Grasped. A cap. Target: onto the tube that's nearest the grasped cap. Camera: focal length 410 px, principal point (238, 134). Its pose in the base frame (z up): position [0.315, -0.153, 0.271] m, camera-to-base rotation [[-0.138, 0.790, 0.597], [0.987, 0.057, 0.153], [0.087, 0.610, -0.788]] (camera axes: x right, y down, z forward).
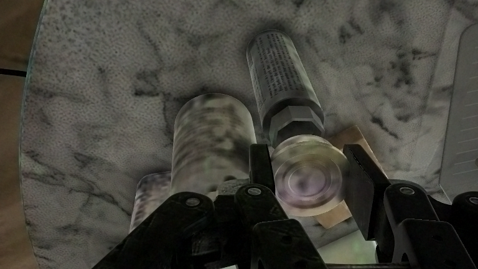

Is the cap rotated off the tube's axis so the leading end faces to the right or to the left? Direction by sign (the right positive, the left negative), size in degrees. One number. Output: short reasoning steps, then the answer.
Leading end at (303, 163)
10 mm back along its center line: (306, 178)
If it were straight, that would be at (308, 180)
The difference has a component of 1.2 px to the left
At about 2.55 px/mm, that's 1.2 / 2.55 = 0.5 mm
Its back end leans asin(0.5 / 10) = 3° that way, so its leading end points to the right
Answer: 3

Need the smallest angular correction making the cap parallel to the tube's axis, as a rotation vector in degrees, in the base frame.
[-6, 7, 0]

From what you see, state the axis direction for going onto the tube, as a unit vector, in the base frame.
[0.00, 0.00, -1.00]

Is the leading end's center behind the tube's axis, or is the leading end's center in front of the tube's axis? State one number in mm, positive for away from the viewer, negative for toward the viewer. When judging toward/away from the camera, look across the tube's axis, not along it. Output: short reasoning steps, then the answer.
Leading end at (303, 163), tube at (298, 138)
Gap along the axis ≈ 12.0 mm
Pushed straight on, it lands at (297, 145)
Its miss has a component of 6.1 px away from the viewer
Scale that way ≈ 1.74 px/mm
Offset = 6.1 / 1.74 = 3.5 mm
Answer: 3.5

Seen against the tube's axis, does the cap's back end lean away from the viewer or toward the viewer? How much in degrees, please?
toward, 9°

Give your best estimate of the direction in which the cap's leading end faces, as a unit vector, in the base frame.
[0.11, 0.11, -0.99]

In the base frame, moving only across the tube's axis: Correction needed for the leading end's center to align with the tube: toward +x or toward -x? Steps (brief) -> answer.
Move to the right ≈ 1.1 mm, along [-0.45, 0.89, 0.00]
Move away from the viewer ≈ -3.5 mm, along [0.89, 0.45, 0.00]
x: 1.1 × -0.45 + -3.5 × 0.89 = -3.6 mm
Answer: -x

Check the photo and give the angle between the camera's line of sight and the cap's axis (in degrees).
35°

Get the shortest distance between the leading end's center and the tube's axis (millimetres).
3.7 mm
